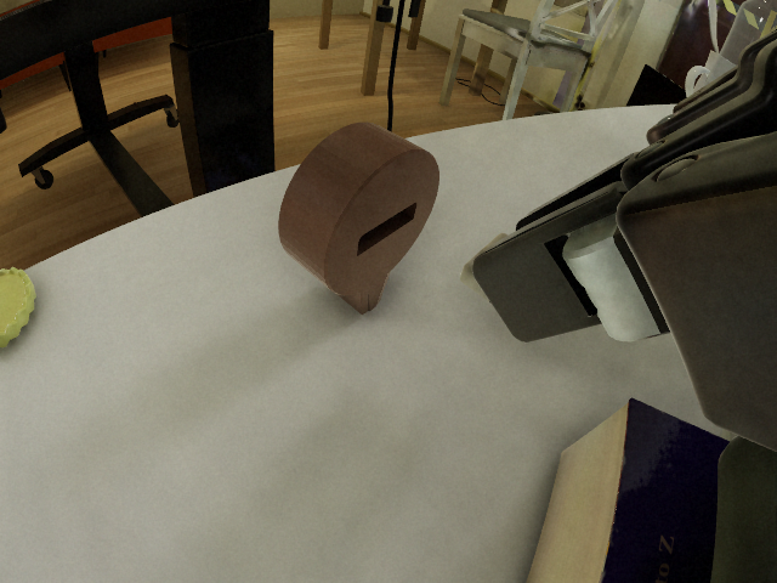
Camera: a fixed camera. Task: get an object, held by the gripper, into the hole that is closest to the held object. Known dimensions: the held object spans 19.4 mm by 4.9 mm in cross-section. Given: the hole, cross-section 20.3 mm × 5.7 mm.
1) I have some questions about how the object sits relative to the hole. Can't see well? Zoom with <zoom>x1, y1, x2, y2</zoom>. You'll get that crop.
<zoom>310, 80, 540, 310</zoom>
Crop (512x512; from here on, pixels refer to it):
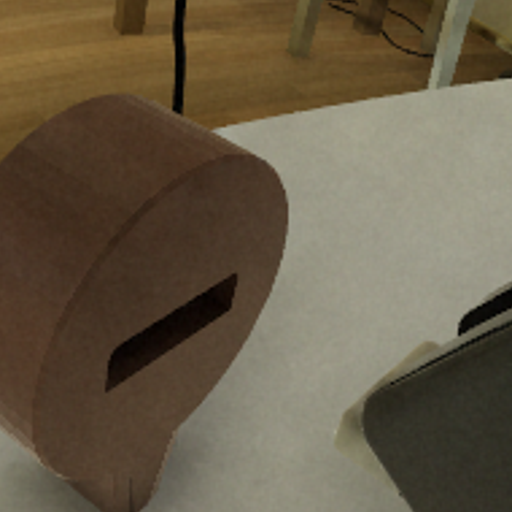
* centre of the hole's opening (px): (175, 328)
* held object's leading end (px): (380, 385)
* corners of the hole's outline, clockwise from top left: (110, 351), (240, 269), (230, 309), (104, 393)
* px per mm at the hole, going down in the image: 9.7
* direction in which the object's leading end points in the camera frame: [-0.74, -0.57, 0.36]
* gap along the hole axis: 0.0181 m
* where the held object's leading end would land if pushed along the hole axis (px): (252, 300)
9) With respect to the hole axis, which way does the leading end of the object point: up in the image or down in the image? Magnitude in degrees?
0°
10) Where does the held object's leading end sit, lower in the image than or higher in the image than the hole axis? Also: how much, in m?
higher, 0.0072 m
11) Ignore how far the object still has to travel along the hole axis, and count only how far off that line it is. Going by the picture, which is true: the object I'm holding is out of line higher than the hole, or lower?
higher
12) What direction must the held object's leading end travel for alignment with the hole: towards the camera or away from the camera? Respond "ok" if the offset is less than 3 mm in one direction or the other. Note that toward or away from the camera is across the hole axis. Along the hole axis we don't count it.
towards
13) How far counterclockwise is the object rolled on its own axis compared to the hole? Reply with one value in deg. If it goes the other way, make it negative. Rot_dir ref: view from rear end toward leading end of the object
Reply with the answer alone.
1
